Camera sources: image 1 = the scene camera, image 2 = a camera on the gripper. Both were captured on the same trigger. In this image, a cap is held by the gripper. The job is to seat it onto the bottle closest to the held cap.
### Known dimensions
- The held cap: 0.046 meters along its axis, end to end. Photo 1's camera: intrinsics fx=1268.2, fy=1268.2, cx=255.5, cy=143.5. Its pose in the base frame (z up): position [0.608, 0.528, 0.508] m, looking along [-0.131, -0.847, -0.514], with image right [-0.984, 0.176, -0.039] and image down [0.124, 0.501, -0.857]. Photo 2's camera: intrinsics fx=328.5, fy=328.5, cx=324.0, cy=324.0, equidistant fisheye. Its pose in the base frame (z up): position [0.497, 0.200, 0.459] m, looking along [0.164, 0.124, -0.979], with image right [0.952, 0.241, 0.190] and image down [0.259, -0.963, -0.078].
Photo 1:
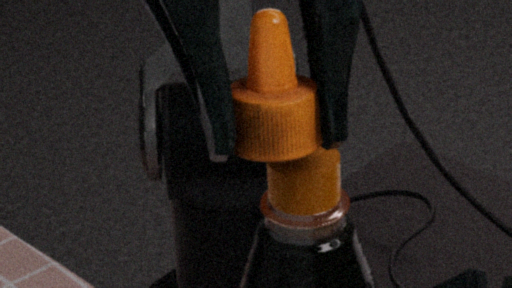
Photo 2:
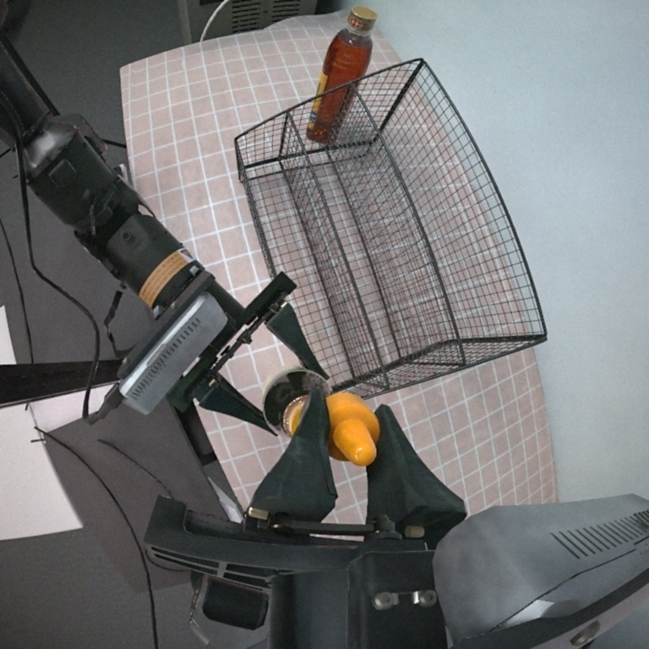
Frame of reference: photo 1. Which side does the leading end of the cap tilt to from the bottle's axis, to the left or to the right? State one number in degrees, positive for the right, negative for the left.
+1
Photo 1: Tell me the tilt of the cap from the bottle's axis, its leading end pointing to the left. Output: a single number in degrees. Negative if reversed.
-1
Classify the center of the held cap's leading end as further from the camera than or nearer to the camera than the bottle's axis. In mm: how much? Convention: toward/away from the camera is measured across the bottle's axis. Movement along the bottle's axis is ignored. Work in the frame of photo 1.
Nearer, 10.7 mm
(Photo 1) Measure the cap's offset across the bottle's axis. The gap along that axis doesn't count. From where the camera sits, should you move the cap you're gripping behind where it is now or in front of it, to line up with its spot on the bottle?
Behind
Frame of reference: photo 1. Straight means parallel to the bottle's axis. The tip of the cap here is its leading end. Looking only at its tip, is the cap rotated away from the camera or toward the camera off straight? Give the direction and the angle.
Toward the camera, 7°
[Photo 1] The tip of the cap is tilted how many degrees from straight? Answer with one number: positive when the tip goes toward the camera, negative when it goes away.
+7°
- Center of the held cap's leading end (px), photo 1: (275, 143)
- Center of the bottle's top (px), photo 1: (303, 157)
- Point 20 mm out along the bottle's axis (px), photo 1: (301, 106)
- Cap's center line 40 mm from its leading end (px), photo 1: (269, 27)
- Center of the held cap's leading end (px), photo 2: (341, 421)
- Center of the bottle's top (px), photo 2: (313, 427)
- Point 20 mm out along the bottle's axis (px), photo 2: (320, 436)
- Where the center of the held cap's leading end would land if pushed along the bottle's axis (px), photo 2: (336, 416)
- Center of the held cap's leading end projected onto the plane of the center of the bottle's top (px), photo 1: (276, 174)
